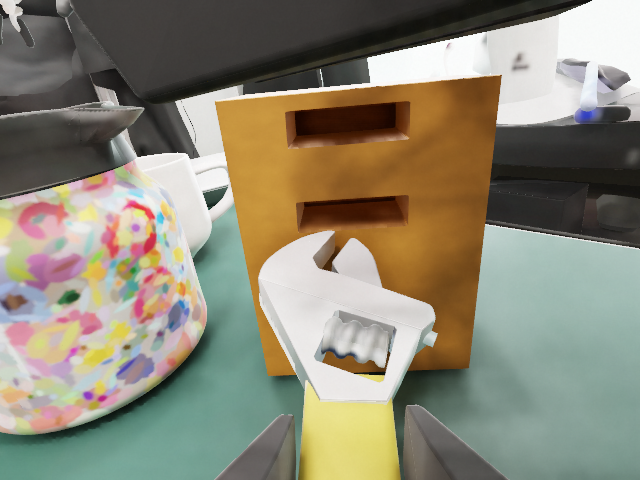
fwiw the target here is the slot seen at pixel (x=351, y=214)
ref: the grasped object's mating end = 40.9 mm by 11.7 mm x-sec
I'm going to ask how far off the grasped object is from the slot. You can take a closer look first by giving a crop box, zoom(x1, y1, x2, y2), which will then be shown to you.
zoom(220, 110, 590, 480)
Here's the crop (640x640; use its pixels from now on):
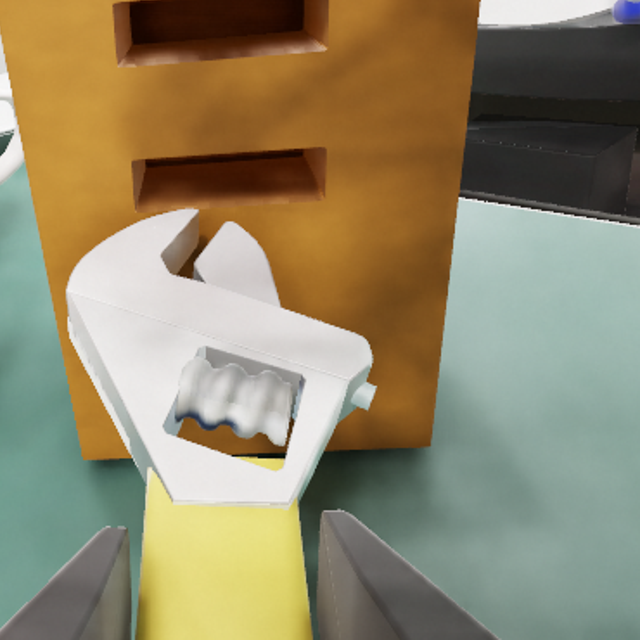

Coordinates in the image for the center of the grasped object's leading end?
(184, 225)

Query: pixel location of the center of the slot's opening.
(228, 180)

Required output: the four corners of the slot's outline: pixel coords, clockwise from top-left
(129, 160), (326, 146), (325, 200), (135, 213)

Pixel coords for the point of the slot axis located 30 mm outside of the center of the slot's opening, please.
(236, 242)

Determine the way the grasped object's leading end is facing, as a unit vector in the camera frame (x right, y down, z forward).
[0.04, -0.61, 0.79]

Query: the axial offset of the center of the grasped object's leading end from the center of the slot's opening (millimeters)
4.7 mm

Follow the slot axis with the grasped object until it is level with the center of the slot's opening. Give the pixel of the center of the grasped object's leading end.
(185, 217)

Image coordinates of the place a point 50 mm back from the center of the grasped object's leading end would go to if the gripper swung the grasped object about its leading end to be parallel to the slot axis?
(177, 374)

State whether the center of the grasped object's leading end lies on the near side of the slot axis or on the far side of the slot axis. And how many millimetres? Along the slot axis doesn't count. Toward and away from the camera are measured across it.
Far side, 8.1 mm

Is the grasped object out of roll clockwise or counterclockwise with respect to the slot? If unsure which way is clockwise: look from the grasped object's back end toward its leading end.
Clockwise

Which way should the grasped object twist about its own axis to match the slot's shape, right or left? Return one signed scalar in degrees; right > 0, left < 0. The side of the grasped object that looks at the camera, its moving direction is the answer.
-6

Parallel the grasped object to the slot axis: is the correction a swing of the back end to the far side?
No

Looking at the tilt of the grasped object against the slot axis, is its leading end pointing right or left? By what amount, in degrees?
Right, 1°
